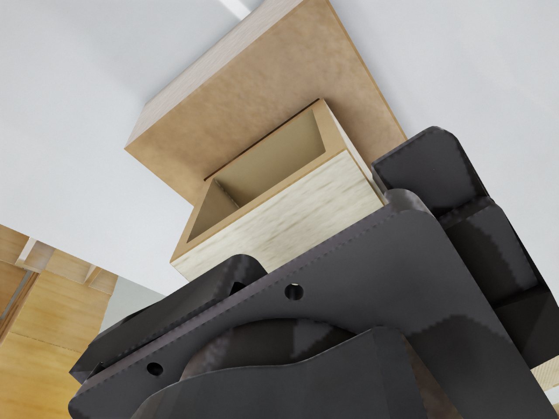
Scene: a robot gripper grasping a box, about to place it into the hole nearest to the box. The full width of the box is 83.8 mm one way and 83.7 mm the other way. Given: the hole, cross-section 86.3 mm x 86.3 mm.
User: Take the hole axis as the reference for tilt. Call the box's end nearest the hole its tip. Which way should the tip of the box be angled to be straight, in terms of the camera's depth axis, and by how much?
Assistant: Toward the camera, 12°
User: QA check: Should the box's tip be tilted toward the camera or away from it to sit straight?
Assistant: The tip should be tilted 12° toward the camera.
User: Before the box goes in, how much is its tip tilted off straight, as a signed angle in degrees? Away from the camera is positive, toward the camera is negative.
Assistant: +12°
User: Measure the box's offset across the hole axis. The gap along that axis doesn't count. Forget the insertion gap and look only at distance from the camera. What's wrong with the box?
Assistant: Too close to the camera.
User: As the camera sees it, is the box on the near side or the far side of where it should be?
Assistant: the near side
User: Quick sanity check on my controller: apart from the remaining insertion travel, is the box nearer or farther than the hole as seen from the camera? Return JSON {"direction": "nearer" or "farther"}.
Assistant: {"direction": "nearer"}
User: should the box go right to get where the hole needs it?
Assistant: no
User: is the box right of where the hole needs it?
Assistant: yes
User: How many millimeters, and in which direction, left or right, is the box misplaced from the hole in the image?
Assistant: 1.2 mm, right
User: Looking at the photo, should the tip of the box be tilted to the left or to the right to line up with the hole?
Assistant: To the left.
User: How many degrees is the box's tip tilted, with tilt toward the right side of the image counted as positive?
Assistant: 2°
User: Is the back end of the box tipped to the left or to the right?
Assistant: left
